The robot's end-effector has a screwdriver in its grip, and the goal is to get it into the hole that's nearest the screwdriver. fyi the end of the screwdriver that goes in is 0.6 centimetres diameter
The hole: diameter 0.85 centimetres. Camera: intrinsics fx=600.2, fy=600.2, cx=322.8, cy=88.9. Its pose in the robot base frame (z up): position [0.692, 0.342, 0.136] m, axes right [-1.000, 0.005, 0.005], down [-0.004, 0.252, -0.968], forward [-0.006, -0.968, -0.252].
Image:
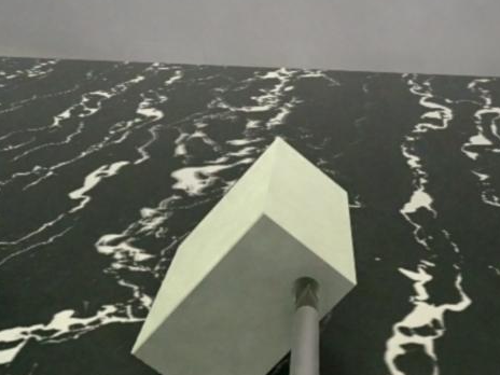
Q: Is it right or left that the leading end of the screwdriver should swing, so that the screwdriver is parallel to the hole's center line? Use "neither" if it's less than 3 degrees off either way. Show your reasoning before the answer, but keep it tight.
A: Leading end at (307, 286)
30 mm back along its center line: (305, 350)
If it were straight, that would be at (304, 365)
The difference has a component of 0.0 px right
At about 4.59 px/mm, that's 0.0 / 4.59 = 0.0 mm
Its tail end leans asin(0.0 / 30) = 0° that way
Final answer: neither
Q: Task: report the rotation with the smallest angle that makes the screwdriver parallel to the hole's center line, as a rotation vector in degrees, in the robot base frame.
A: [-7, 0, 0]
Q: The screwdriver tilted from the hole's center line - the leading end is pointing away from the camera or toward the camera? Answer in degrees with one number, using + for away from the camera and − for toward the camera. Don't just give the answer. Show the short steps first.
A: If it were straight, the screwdriver would be seen about 33° from end-on
It's seen about 26° from end-on
Its tail end leans 33 - 26 = 7° toward the camera, so its leading end points away from the camera
Final answer: 7
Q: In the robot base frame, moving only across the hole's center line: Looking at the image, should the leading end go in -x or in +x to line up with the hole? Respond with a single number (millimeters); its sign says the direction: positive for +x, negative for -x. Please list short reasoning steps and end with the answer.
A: Move right ≈ -0.5 mm, along [-1.00, 0.00, -0.04]
Move away from the camera ≈ 2.3 mm, along [0.04, 0.00, -1.00]
x: -0.5 × -1.0 + 2.3 × 0.04 = 0.6 mm
Final answer: 0.6
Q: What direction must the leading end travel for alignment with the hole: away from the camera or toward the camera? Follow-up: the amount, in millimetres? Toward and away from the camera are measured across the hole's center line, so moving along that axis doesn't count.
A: 2.3 mm away
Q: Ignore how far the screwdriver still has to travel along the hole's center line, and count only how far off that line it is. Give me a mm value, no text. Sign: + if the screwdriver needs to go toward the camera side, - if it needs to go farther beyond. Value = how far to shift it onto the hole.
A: -2.3
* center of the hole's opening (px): (305, 290)
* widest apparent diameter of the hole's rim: 31 px
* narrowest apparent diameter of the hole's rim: 27 px
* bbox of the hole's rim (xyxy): [289, 276, 320, 304]
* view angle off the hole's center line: 33 degrees
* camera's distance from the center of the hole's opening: 17.1 cm
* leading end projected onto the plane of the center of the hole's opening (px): (307, 282)
